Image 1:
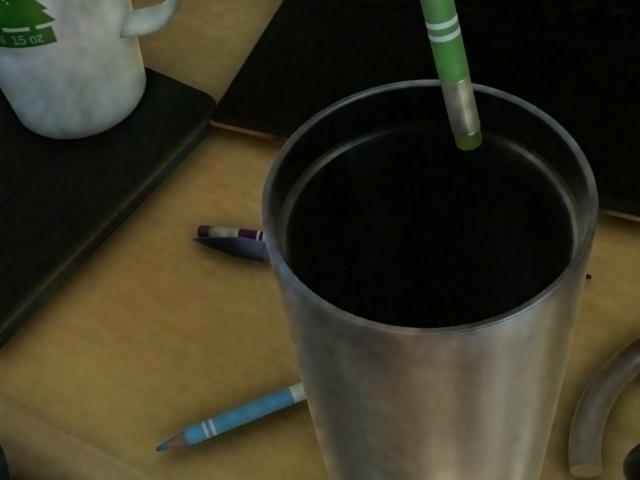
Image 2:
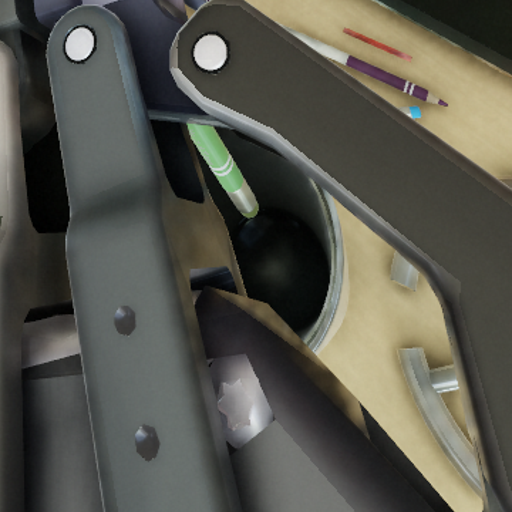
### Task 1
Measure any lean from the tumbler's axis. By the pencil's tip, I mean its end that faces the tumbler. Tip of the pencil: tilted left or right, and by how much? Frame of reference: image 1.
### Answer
Right by 11°

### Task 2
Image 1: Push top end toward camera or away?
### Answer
toward

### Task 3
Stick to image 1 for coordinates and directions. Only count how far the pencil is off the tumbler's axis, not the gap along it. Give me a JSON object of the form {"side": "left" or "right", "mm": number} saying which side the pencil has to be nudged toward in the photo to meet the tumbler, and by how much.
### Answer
{"side": "left", "mm": 10.2}

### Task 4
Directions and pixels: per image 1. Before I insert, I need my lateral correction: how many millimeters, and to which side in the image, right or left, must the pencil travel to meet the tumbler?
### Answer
10.2 mm, left

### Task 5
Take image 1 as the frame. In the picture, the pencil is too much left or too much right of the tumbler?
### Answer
Too much right

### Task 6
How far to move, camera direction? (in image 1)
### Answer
9.4 mm toward the camera.

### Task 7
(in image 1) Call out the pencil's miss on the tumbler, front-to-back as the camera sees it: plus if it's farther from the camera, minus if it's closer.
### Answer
+9.4 mm

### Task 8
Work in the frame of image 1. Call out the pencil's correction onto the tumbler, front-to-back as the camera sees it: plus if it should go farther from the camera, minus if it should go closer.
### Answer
-9.4 mm
